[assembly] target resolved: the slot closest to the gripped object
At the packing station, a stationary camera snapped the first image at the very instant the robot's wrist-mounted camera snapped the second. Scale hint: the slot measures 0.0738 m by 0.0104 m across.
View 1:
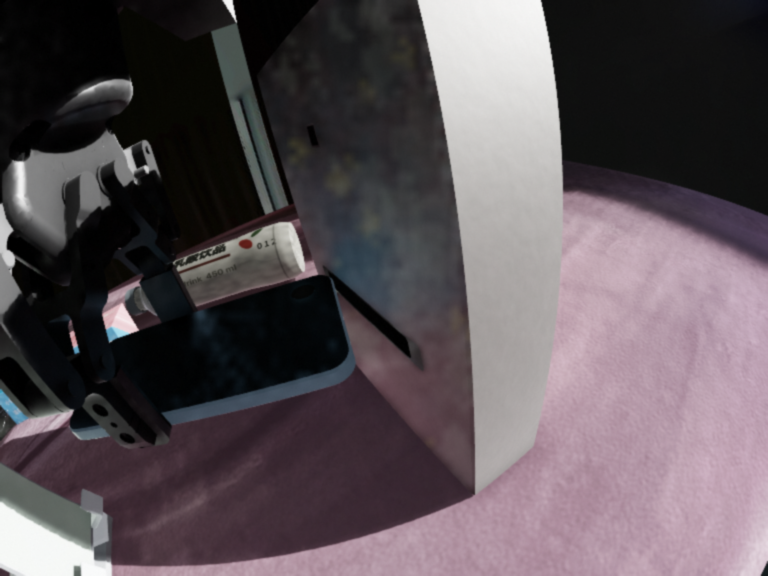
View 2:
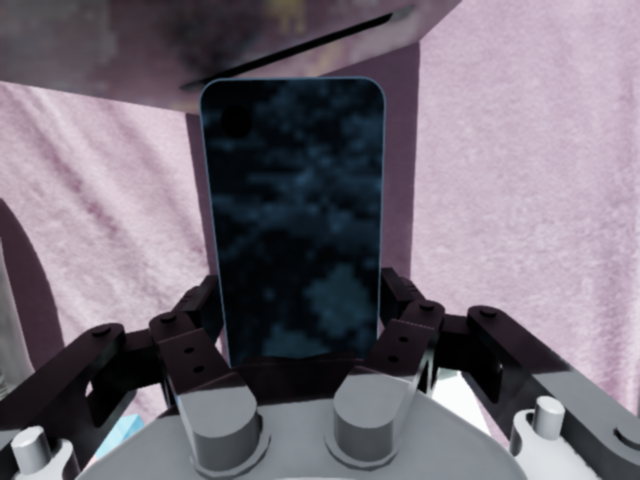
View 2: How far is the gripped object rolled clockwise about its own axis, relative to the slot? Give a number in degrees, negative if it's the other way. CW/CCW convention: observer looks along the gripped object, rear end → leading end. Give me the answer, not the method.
3
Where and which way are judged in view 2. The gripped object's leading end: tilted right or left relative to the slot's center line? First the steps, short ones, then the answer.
Leading end at [292, 78]
50 mm back along its center line: [297, 207]
If it were straight, that would be at [329, 201]
The difference has a component of 31.8 px left
At about 2.34 px/mm, that's 31.8 / 2.34 = 13.6 mm
Its rear end leans asin(13.6 / 50) = 16° that way, so its leading end points right
Final answer: Right
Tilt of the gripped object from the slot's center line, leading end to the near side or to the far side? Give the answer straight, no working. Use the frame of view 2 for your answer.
Far side
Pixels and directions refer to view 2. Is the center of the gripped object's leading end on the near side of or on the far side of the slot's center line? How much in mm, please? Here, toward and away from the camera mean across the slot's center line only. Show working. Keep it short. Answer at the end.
View 2: leading end at [292, 78], slot at [293, 51]
View 1: leading end at [342, 314], slot at [361, 307]
Let g be the gap along the axis, d the offset away from view 2's camera, and s the offset to the right in view 2
s ≈ -3.7 mm
In view 2 it looks 8.4 mm out along the axis: 0.98 g + 0.22 d = 8.4
In view 1 it looks -0.8 mm across the axis (down is positive): 0.82 d + 0.57 s = -0.8
Solving: g = 8.2 mm, d = 1.6 mm
Final answer: 1.6 mm to the far side
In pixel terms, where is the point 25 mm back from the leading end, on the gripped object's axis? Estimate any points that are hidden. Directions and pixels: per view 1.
[288, 330]
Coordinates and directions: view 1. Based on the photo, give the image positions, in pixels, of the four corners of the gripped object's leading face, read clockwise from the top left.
[331, 274], [335, 287], [359, 369], [354, 354]
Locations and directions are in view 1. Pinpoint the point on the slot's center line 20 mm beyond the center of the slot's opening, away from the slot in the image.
[320, 327]
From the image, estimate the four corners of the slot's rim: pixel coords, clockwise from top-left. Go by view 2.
[197, 81], [394, 11], [388, 21], [206, 85]
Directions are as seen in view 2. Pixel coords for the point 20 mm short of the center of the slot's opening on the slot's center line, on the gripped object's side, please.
[310, 106]
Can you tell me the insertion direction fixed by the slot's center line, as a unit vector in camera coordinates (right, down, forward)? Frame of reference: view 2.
[-0.30, -0.91, -0.29]
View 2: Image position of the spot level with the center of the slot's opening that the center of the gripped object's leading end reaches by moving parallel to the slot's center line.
[284, 55]
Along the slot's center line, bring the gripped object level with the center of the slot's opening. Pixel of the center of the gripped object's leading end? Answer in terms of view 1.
[358, 306]
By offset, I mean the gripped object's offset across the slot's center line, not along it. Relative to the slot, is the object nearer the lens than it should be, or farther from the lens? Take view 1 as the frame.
Farther
